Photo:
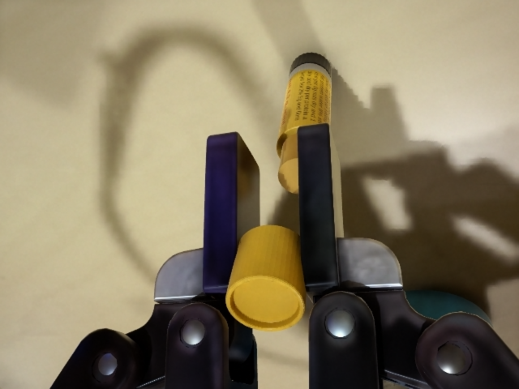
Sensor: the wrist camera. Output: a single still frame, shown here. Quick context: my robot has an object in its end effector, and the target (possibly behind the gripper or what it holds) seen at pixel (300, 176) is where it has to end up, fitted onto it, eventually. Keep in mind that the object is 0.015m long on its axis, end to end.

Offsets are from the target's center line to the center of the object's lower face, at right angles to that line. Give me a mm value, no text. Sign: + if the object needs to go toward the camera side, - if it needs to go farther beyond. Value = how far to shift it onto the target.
-1.7
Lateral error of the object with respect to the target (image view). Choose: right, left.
Left
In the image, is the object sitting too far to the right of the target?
No
